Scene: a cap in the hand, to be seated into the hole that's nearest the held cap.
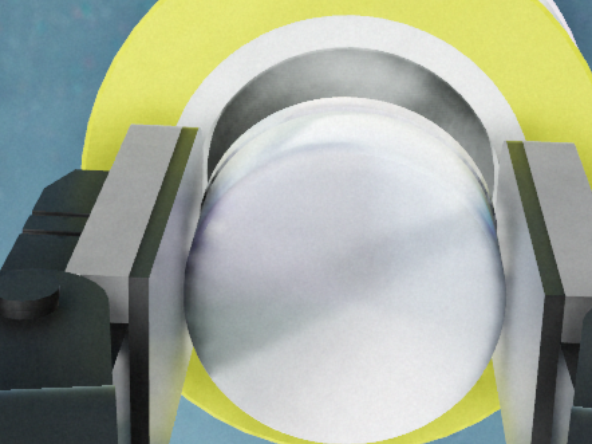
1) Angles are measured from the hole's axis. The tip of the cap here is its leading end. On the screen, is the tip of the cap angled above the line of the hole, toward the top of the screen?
Yes
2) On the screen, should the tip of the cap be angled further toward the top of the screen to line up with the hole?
No
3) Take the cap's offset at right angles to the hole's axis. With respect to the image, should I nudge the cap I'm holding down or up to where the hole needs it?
up
